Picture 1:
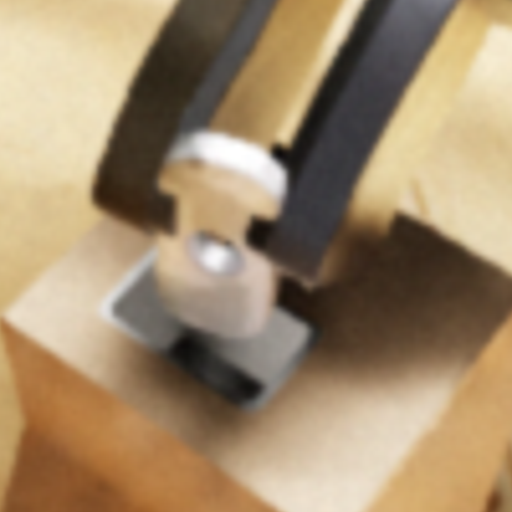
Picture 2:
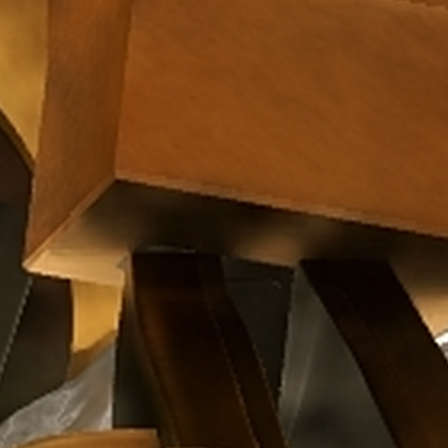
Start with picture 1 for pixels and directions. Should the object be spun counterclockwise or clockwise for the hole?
Clockwise
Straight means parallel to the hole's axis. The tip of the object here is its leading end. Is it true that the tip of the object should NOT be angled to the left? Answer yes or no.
yes
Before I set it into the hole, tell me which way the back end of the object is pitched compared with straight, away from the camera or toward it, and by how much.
Toward the camera by 3°
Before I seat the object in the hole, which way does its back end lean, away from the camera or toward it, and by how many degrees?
Toward the camera, by 3 degrees.
